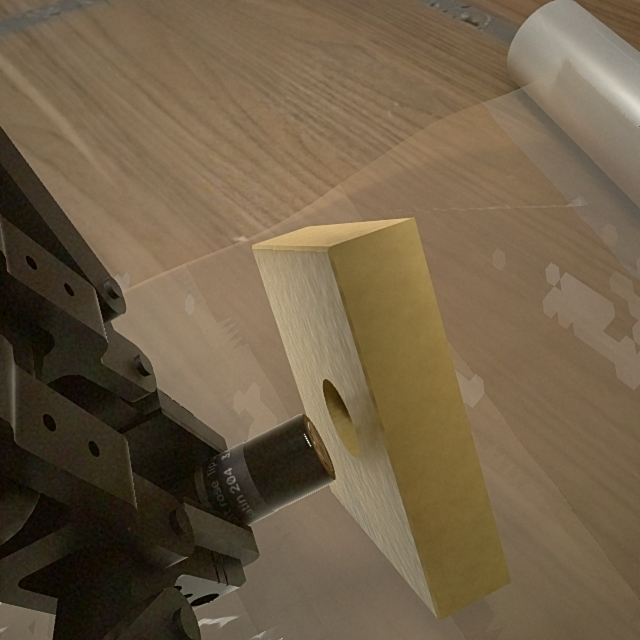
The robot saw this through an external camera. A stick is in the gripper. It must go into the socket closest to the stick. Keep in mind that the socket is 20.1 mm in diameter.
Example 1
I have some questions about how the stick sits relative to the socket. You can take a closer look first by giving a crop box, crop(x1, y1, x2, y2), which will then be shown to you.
crop(130, 280, 430, 580)
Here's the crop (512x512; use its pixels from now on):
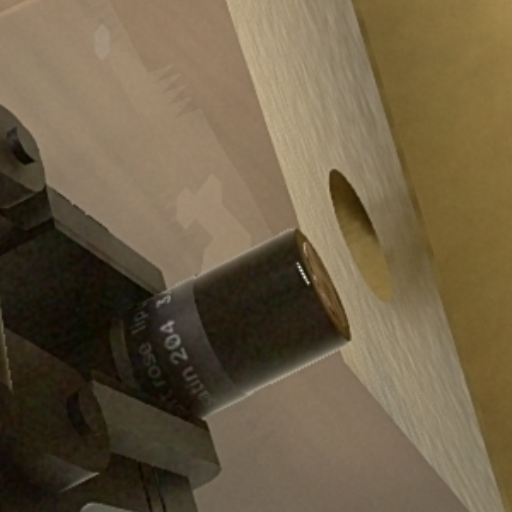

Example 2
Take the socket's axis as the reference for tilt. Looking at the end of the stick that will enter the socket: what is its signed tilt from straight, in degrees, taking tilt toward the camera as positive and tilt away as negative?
19°

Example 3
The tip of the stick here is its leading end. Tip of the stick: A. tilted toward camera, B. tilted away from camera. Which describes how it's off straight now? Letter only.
A

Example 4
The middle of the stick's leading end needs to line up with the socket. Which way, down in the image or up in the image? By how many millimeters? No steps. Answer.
Up, 4 mm

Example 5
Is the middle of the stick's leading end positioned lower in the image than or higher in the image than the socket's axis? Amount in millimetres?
Lower, 4 mm

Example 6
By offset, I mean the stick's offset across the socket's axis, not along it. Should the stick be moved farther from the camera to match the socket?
No

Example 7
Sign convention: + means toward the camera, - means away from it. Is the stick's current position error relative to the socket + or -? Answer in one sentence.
The error is -.

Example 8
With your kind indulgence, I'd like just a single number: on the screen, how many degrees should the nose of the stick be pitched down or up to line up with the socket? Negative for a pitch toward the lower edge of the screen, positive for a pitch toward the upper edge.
-4°

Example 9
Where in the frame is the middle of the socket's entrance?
(358, 235)

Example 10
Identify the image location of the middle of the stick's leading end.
(325, 282)

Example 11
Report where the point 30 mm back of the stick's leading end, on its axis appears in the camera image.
(139, 375)

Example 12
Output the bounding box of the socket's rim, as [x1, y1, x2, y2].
[328, 168, 391, 303]

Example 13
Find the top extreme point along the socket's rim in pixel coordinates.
(331, 169)

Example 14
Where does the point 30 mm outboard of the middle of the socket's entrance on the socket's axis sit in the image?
(157, 321)

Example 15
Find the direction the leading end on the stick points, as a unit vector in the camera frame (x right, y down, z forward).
[0.89, -0.46, -0.06]

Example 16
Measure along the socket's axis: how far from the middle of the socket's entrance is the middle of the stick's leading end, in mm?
6 mm

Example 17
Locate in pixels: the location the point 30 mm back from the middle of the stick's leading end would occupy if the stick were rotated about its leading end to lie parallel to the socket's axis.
(123, 369)

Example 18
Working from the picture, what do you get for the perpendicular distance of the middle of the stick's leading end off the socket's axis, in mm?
5 mm

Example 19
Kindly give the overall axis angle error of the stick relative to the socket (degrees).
19°
